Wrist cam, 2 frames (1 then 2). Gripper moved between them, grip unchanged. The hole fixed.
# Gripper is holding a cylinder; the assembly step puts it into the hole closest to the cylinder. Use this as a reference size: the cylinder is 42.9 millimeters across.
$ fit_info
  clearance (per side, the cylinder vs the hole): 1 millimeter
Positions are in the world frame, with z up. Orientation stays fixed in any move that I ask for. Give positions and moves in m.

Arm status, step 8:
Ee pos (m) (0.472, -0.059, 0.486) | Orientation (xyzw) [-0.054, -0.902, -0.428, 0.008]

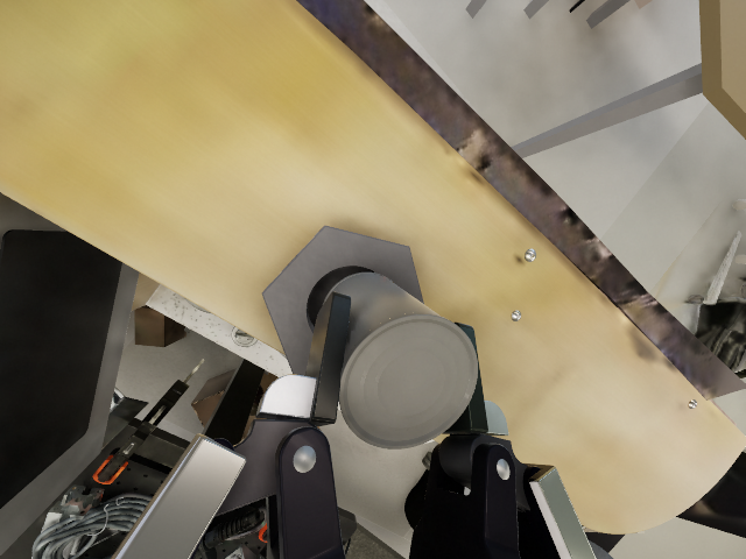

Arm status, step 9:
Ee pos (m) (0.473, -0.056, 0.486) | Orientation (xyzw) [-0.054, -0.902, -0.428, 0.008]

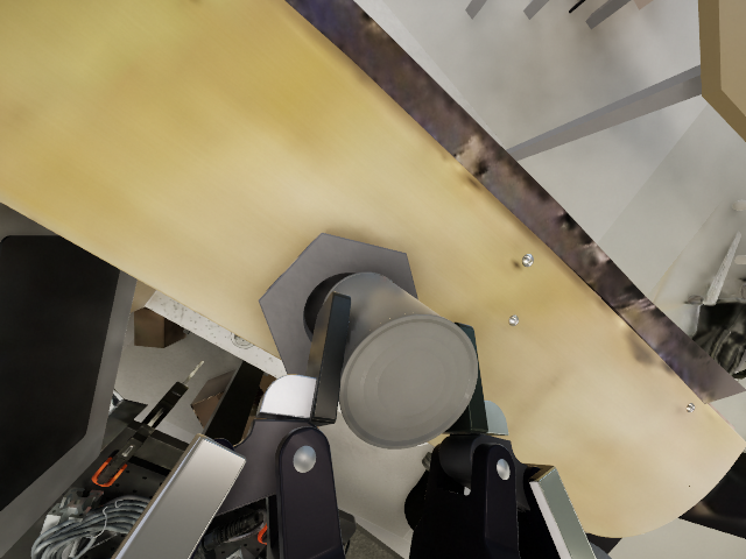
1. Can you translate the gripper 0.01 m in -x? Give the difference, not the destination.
(-0.010, 0.000, 0.000)
